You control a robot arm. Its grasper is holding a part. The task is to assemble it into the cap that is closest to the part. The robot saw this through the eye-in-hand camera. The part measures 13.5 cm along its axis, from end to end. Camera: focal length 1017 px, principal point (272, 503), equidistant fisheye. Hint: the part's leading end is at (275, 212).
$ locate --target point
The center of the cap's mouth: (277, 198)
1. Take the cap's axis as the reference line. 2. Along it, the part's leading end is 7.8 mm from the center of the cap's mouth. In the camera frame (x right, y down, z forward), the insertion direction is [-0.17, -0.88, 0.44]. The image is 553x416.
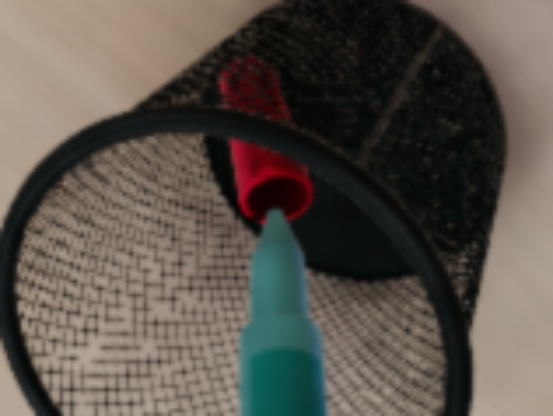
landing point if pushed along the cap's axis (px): (269, 187)
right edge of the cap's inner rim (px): (308, 191)

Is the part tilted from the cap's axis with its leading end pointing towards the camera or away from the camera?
away

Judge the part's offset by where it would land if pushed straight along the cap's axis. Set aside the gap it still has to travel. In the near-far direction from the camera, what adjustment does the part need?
Move it farther from the camera.
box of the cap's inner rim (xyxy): [246, 176, 308, 220]

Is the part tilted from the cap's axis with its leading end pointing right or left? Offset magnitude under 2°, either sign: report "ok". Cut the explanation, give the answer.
right

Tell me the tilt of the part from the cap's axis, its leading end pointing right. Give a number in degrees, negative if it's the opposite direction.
7.6
